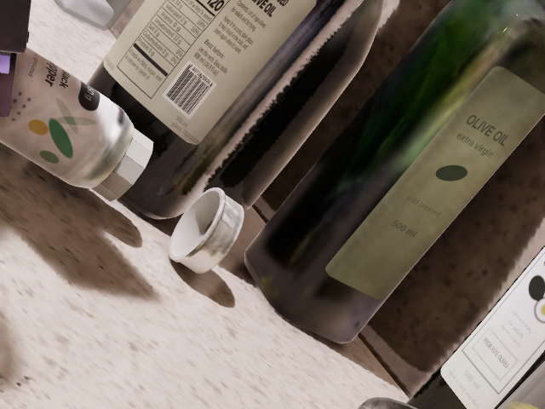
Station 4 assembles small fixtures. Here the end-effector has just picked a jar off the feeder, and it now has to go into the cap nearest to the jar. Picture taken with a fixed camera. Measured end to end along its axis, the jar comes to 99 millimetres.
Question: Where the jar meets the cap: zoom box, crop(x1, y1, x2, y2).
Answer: crop(0, 30, 300, 330)
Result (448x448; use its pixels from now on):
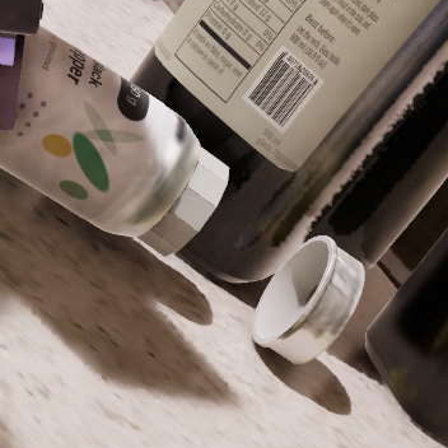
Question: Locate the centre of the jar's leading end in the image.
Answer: (193, 209)
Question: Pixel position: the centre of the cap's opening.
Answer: (292, 289)
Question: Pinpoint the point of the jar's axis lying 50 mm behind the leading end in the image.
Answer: (72, 122)
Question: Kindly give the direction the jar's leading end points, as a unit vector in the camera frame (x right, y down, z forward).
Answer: [0.75, 0.55, 0.37]
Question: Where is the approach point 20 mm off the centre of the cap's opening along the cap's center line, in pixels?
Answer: (246, 257)
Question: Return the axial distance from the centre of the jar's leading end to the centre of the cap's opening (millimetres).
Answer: 44.2 mm
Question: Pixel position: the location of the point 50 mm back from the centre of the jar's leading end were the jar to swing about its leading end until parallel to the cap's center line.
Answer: (72, 124)
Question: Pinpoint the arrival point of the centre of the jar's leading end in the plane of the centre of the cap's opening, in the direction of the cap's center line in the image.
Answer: (296, 282)
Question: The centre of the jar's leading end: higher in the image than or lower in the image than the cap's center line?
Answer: Higher
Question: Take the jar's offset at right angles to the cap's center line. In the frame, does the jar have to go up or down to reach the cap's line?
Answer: It has to go down in the frame.
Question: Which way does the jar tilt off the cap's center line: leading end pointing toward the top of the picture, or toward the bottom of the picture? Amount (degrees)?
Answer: Down, 0.6°
